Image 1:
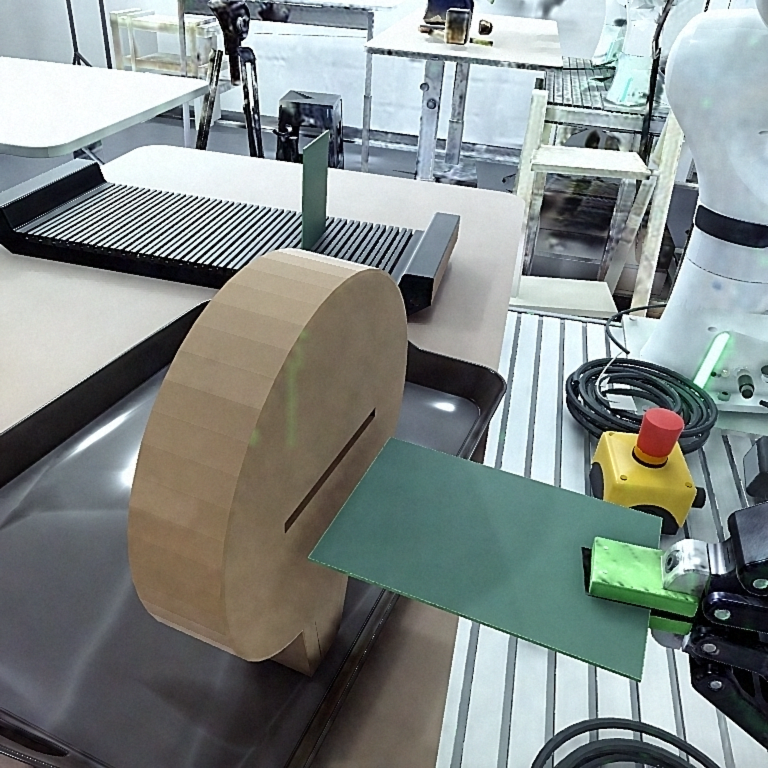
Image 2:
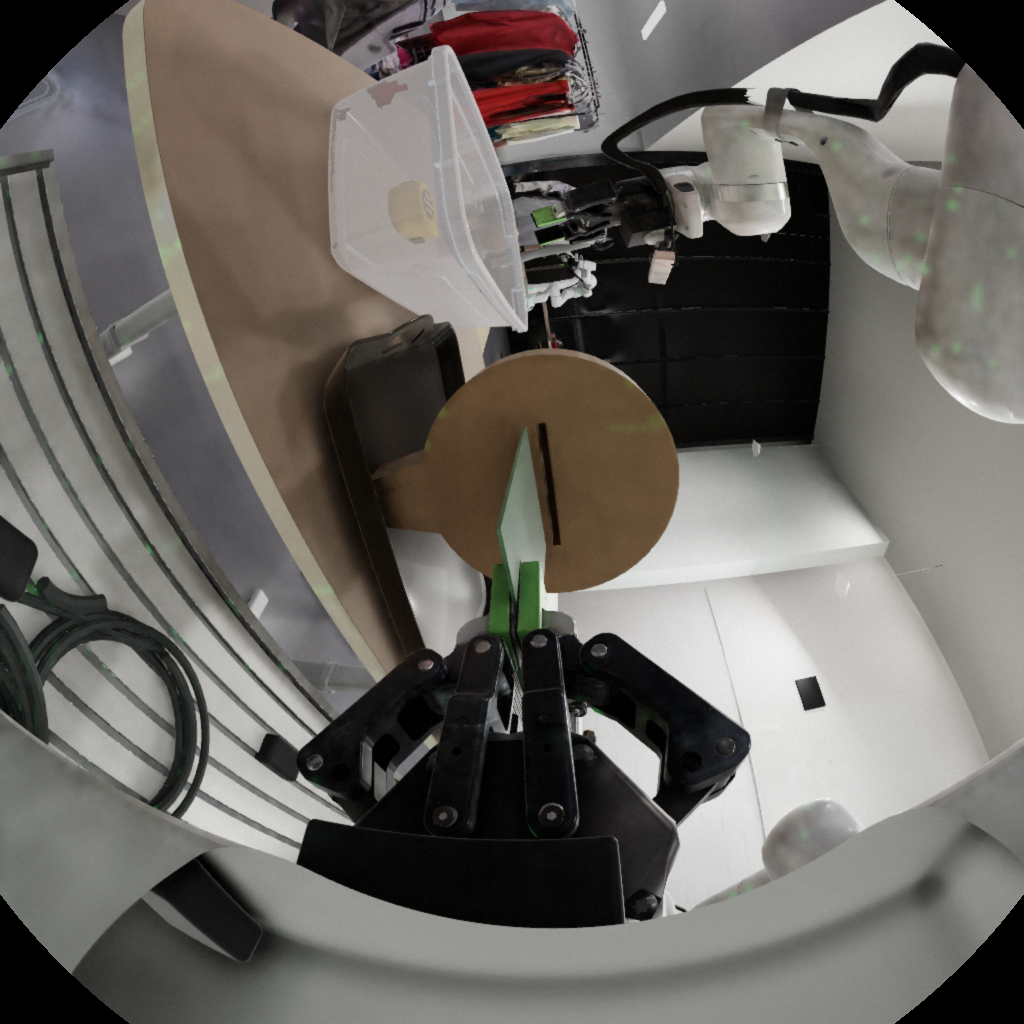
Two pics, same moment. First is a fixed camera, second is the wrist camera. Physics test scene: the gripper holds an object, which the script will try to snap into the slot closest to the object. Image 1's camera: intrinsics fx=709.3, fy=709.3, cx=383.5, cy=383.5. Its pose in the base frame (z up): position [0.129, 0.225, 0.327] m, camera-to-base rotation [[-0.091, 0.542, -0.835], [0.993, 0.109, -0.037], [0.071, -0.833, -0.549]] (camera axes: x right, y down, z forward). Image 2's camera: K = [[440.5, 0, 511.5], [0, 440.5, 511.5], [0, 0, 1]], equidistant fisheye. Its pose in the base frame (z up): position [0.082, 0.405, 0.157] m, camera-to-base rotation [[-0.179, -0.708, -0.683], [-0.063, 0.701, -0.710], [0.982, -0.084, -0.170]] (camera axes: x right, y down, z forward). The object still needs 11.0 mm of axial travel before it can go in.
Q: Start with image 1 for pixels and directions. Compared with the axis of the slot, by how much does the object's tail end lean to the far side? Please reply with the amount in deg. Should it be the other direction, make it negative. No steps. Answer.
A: -0.5
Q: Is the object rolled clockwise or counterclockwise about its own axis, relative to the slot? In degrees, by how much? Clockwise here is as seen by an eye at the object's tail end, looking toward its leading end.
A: 1.0° counterclockwise
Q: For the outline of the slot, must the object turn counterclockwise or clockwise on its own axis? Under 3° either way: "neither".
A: neither
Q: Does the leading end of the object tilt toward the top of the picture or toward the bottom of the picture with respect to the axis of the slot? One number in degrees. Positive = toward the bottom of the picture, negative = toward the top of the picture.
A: 0.9
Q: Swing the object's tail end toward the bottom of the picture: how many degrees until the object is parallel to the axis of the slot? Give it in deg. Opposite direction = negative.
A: 0.9
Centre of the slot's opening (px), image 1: (334, 463)
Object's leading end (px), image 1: (353, 492)
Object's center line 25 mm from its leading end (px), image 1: (409, 510)
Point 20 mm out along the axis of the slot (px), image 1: (378, 478)
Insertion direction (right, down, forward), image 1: [-0.92, -0.27, 0.29]
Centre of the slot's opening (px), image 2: (549, 487)
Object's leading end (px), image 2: (535, 489)
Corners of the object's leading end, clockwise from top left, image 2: (523, 425), (526, 425), (545, 545), (543, 545)
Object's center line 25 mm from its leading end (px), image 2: (533, 507)
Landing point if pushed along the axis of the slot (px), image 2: (536, 482)
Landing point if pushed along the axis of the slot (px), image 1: (329, 483)
